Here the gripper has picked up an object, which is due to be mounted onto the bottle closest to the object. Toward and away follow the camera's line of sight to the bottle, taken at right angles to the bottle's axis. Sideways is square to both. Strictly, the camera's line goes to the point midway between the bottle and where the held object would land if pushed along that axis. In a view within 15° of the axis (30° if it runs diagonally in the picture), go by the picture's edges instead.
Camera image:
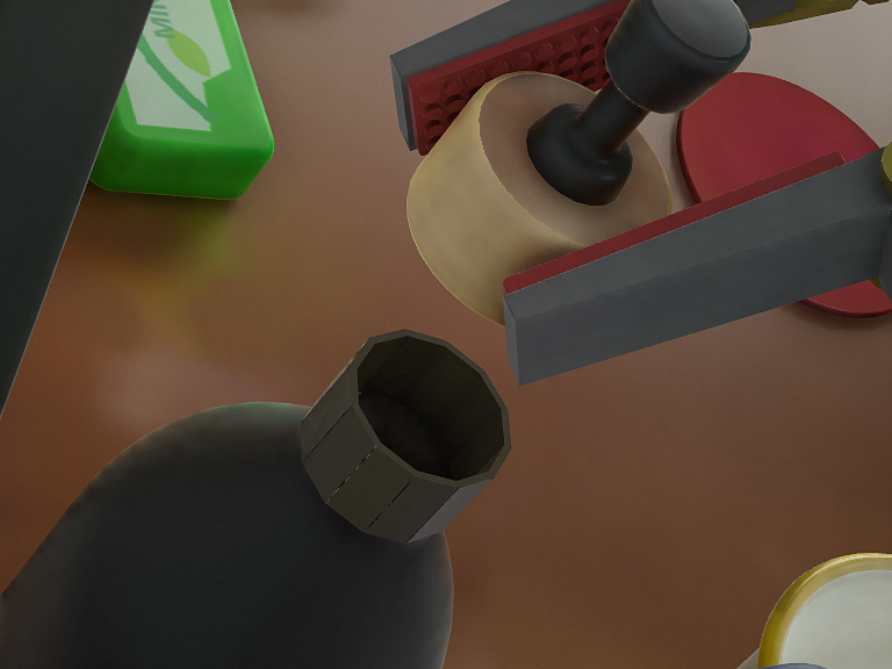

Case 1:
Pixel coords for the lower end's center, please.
(504, 243)
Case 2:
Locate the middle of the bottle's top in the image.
(431, 407)
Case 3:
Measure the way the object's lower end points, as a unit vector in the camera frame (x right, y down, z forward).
[-0.48, 0.56, 0.67]
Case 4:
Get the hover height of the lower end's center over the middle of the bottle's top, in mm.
35.1 mm
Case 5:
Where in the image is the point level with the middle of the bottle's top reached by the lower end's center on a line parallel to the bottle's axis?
(401, 362)
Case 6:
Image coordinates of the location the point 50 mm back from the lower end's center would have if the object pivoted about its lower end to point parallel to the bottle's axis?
(673, 50)
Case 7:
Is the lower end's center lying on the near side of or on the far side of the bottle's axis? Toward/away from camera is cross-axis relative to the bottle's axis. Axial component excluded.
Far side
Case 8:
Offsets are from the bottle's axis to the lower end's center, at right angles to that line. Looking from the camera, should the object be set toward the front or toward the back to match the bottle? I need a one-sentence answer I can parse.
It should be set toward the front.
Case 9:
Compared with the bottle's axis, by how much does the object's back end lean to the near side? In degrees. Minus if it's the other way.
0
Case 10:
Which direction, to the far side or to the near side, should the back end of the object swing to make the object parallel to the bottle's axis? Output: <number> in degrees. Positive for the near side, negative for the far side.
0
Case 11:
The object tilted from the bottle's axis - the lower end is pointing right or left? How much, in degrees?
Right, 1 degree
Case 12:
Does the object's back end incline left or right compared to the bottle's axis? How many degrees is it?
Left, 1 degree
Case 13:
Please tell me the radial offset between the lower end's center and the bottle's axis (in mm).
9.6 mm
